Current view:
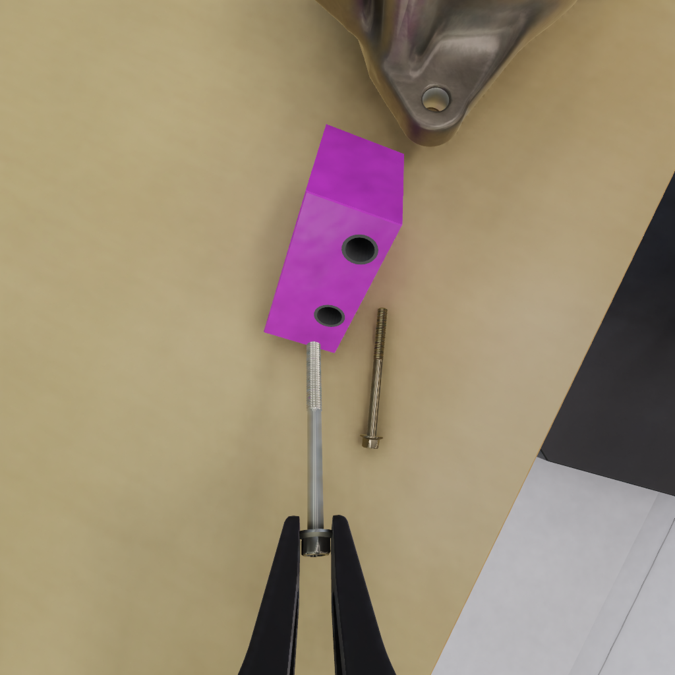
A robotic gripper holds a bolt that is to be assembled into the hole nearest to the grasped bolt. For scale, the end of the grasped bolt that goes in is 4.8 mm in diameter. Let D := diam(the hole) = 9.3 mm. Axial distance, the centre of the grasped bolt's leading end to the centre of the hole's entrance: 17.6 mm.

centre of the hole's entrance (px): (329, 316)
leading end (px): (313, 343)
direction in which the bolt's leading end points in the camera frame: [-0.04, -0.83, 0.55]
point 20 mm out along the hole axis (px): (321, 358)
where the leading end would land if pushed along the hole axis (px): (320, 307)
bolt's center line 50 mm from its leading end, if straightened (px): (284, 489)
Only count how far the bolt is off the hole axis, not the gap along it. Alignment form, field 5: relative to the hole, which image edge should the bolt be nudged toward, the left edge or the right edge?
Right edge
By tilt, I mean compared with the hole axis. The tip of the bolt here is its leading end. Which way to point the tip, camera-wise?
Away from the camera.
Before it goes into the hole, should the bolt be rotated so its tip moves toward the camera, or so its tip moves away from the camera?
It should be rotated so its tip moves away from the camera.
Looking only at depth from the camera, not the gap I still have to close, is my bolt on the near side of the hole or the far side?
It's on the near side.
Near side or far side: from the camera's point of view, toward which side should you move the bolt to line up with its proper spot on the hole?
Far side
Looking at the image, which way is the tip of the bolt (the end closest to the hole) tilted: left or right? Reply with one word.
left
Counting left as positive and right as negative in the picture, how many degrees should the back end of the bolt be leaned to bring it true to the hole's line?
10°
